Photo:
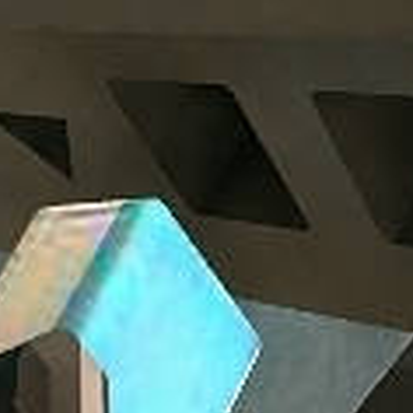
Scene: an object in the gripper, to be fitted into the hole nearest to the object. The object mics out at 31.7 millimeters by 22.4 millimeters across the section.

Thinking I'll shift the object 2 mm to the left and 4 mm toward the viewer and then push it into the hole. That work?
Not yet. That move goes the wrong way. Tilt the object's rear end 8° away from the viewer, pivoting on its leading end. Turn it 7° clockwise, as seen from its rear end. Shift the object 2 mm to the left and 4 mm away from the viewer. Then push it straight in.
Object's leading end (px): (154, 272)
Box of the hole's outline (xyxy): [99, 76, 313, 232]
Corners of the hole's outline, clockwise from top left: (99, 76), (228, 84), (313, 232), (192, 214)
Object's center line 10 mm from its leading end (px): (124, 328)
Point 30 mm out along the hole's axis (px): (109, 325)
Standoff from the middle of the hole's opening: 21 mm
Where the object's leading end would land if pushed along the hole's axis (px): (226, 150)
